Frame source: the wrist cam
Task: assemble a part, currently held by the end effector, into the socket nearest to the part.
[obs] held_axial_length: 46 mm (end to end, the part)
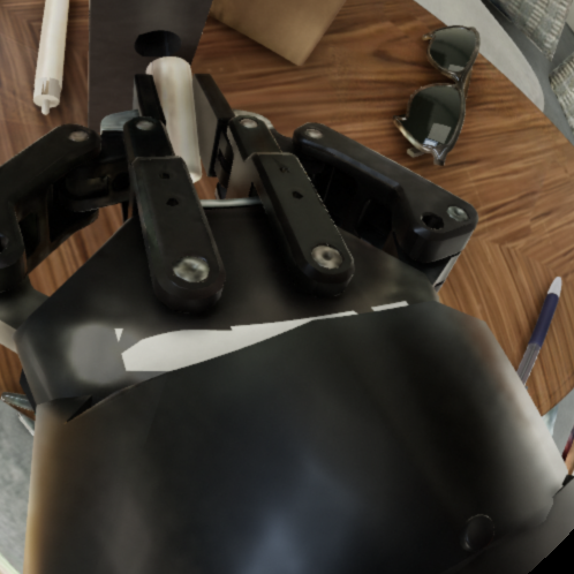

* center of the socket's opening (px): (157, 44)
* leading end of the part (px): (167, 67)
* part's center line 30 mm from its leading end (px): (173, 138)
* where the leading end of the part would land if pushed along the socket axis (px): (165, 52)

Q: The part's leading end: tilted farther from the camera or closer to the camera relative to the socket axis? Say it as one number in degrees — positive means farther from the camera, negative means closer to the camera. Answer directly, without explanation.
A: -1

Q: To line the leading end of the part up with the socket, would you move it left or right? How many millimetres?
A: left, 3.0 mm

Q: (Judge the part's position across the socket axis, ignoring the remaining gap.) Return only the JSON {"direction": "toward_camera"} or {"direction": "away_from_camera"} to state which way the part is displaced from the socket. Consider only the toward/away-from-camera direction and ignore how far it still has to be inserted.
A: {"direction": "away_from_camera"}
